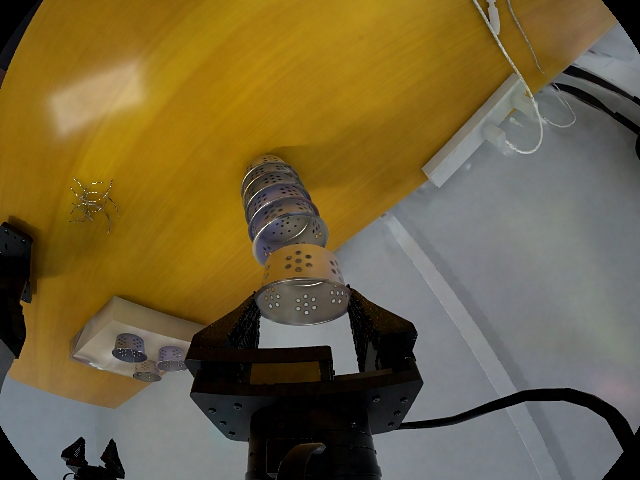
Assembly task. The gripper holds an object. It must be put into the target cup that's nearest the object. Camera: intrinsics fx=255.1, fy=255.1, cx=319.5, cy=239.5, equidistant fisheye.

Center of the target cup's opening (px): (291, 244)
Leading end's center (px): (302, 266)
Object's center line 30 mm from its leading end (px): (303, 299)
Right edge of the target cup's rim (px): (325, 231)
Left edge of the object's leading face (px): (267, 271)
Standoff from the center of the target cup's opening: 36.2 mm
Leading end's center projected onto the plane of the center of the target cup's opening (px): (290, 236)
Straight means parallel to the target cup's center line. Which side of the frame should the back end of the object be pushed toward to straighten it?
Right
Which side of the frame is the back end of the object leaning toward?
Left
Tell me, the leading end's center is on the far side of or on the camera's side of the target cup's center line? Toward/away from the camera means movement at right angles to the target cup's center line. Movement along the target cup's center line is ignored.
Camera's side
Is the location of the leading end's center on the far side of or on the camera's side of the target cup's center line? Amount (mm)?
Camera's side, 10.3 mm
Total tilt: 16°
